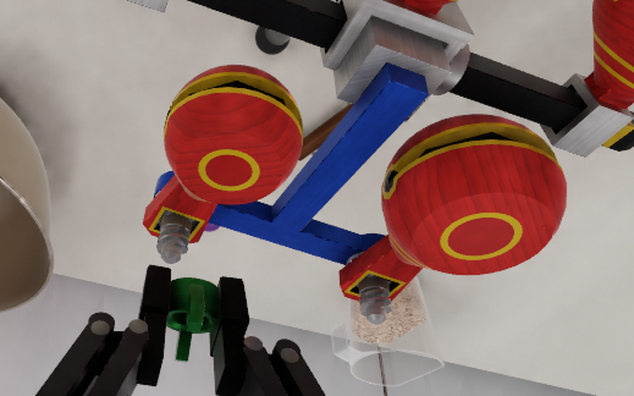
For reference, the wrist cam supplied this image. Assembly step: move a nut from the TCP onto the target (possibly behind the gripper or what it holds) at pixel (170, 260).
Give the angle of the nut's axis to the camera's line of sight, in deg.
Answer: 63

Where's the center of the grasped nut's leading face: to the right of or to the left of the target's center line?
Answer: right

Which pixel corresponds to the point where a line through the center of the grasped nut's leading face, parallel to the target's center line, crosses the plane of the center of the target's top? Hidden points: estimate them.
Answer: [196, 254]

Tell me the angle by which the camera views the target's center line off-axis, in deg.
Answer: 56

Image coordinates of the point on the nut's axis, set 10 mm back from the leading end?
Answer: [189, 319]

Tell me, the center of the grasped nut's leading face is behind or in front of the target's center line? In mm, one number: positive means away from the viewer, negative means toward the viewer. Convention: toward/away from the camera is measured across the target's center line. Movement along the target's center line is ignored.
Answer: -5

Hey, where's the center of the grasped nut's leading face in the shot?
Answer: [192, 290]
